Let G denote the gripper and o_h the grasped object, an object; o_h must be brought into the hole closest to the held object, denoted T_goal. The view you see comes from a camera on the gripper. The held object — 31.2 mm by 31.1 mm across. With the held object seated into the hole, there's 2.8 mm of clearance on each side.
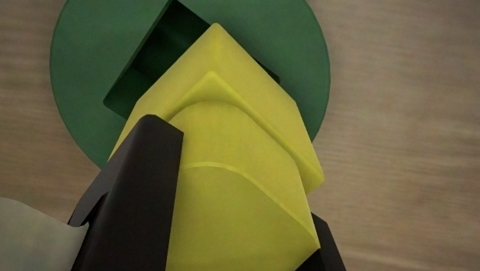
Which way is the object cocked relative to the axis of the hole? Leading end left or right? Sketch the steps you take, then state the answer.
Leading end at [216, 103]
50 mm back along its center line: [210, 222]
If it were straight, that would be at [201, 222]
The difference has a component of 8.5 px right
At about 6.12 px/mm, that's 8.5 / 6.12 = 1.4 mm
Its tail end leans asin(1.4 / 50) = 2° that way, so its leading end points left
Final answer: Left

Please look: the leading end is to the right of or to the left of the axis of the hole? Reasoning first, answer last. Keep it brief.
Leading end at [216, 103], hole at [190, 91]
Gap along the axis ≈ 5.5 mm
Pushed straight in, it lands at [217, 95]
Its miss has a component of 27.4 px right
Scale that way ≈ 3.57 px/mm
Offset = 27.4 / 3.57 = 7.7 mm
Final answer: Right

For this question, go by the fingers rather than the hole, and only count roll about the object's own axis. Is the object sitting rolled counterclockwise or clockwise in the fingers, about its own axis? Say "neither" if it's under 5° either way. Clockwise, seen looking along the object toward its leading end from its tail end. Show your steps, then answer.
Across its leading end, its midline runs from [173, 63] to [255, 139]
Square in the fingers, that would run from [167, 70] to [261, 134]
So it's rolled about 9° clockwise
Final answer: Clockwise

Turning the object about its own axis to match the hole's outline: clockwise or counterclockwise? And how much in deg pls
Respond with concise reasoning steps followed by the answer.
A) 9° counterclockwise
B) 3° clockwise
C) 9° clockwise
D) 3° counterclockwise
Across its leading end, its midline runs from [173, 63] to [255, 139]
Matched to the hole, that would run from [167, 70] to [261, 134]
So it's rolled about 9° clockwise
Final answer: A

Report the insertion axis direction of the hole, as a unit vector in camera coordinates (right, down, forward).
[0.01, -0.46, 0.89]

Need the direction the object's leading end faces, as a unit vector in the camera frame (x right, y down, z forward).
[-0.02, -0.46, 0.89]

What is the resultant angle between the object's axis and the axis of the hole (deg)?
2°
